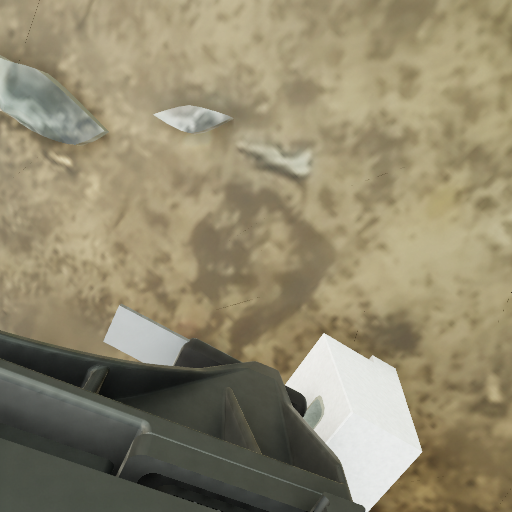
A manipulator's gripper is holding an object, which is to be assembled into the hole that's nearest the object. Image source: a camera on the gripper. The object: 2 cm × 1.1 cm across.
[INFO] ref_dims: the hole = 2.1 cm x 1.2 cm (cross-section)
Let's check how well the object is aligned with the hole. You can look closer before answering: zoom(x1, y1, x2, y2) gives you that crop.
zoom(130, 300, 340, 510)
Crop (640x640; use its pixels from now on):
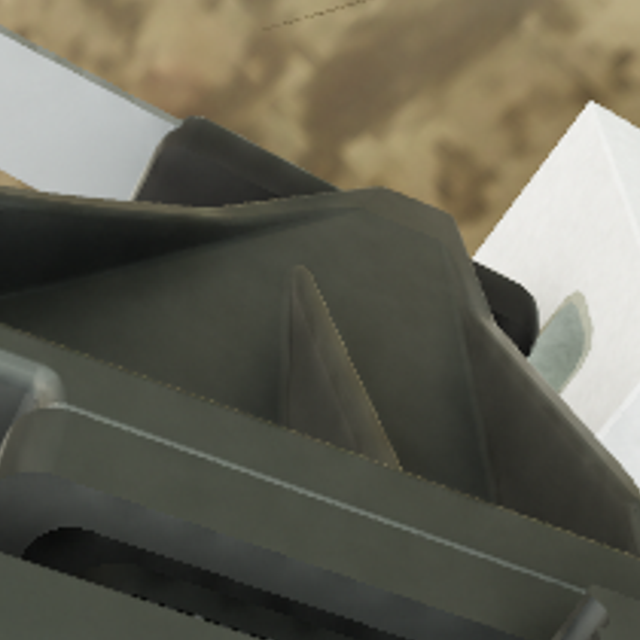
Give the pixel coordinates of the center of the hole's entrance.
[535, 379]
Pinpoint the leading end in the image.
[514, 369]
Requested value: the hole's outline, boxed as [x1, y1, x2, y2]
[489, 302, 584, 458]
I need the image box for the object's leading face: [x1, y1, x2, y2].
[481, 306, 546, 434]
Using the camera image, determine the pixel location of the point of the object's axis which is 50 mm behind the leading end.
[183, 194]
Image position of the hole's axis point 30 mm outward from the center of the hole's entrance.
[341, 272]
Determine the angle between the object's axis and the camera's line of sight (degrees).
74.7 deg
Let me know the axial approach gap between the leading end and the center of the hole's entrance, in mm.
1.8 mm
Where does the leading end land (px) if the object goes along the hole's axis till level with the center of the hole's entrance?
[525, 375]
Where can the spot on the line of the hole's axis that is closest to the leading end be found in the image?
[524, 372]
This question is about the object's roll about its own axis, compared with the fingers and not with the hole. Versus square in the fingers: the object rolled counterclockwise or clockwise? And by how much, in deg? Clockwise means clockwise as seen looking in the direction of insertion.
Counterclockwise, 1.0 deg
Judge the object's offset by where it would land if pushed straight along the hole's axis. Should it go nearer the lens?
Yes
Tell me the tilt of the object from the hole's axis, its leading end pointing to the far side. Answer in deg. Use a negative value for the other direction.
-9.4
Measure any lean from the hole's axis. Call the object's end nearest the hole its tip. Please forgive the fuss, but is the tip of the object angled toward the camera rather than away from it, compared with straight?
Yes
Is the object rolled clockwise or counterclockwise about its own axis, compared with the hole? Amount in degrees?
Clockwise, 0.6 deg
